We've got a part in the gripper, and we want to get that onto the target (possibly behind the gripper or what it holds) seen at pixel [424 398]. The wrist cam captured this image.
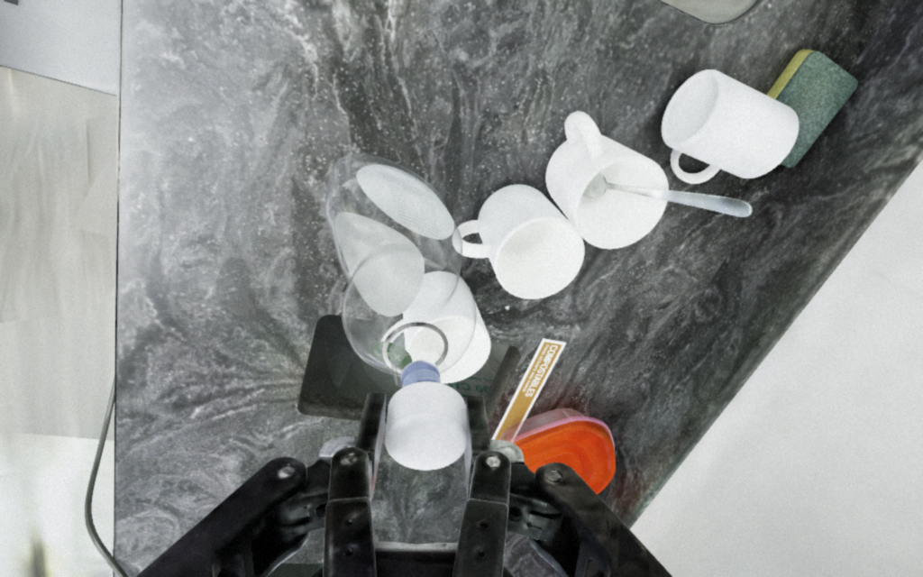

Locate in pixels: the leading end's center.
(427, 410)
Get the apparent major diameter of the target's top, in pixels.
48
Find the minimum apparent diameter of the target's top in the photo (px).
35
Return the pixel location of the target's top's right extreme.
(448, 394)
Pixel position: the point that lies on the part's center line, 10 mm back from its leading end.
(426, 429)
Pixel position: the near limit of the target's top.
(421, 380)
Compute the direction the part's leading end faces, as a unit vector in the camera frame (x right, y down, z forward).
[-0.04, -0.53, 0.85]
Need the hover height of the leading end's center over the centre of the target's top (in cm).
0.90
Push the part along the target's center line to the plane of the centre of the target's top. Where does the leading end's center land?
(424, 394)
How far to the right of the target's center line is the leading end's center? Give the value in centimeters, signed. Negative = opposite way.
0.06
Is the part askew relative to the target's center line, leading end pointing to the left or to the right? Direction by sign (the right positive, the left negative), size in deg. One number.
8
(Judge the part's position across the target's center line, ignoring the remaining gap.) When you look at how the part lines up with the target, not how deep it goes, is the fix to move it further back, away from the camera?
Yes
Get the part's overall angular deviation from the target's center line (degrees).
8
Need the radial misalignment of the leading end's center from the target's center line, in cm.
0.23
